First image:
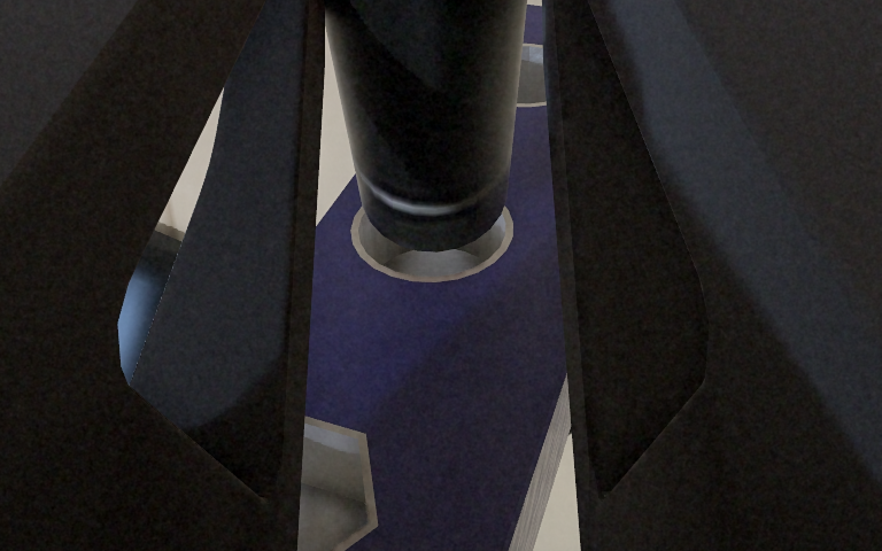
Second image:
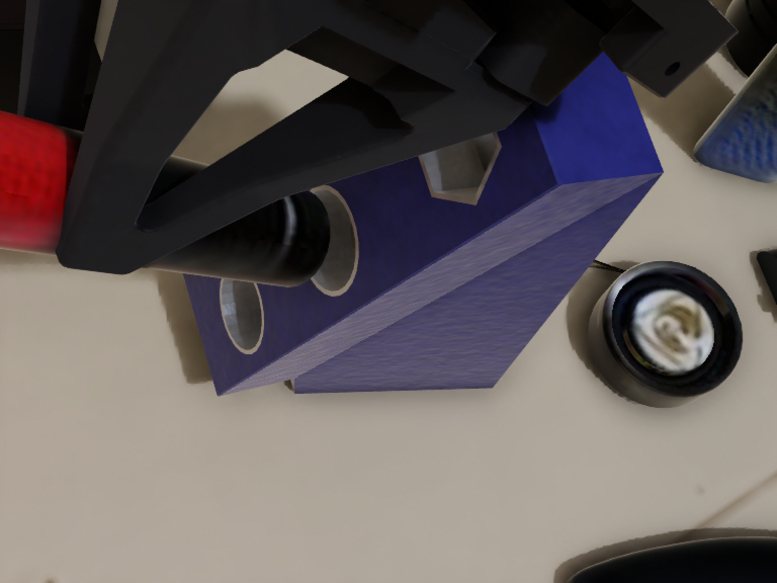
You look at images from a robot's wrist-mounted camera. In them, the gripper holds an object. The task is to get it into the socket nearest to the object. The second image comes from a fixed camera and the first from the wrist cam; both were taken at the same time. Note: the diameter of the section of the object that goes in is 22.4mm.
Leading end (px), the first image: (433, 192)
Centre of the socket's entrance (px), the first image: (431, 226)
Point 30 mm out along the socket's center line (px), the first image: (425, 56)
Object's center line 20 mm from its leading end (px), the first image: (429, 112)
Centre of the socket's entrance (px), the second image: (326, 240)
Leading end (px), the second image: (298, 239)
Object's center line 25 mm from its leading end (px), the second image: (215, 222)
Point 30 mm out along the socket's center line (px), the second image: (209, 257)
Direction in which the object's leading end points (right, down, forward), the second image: [0.61, 0.09, 0.79]
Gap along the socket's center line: 8.1 mm
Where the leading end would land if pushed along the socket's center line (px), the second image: (328, 234)
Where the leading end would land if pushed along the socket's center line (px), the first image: (435, 232)
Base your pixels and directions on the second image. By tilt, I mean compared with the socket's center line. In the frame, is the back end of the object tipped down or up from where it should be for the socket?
up
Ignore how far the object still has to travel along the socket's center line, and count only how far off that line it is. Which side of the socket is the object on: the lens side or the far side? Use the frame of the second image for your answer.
the lens side
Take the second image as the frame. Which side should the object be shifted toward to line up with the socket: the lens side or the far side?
the far side
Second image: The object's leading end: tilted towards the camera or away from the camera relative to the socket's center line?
Away
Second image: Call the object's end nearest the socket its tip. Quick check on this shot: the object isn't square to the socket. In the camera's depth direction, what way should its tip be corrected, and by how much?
Toward the camera, 18°
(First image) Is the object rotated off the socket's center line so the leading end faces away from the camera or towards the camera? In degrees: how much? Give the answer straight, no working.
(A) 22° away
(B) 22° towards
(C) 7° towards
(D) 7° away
A
